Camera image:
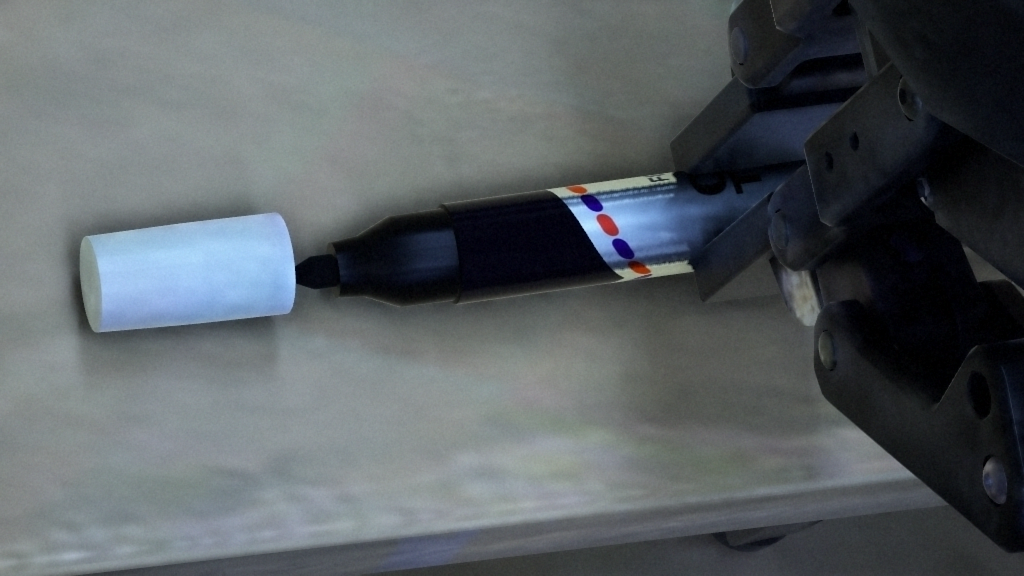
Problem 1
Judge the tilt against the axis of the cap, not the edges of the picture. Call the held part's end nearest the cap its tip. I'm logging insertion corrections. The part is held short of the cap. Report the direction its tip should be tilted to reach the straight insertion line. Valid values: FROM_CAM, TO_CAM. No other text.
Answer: TO_CAM
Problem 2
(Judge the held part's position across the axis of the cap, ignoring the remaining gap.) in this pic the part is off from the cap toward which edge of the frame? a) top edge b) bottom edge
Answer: b
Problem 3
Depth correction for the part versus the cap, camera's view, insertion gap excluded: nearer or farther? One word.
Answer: nearer
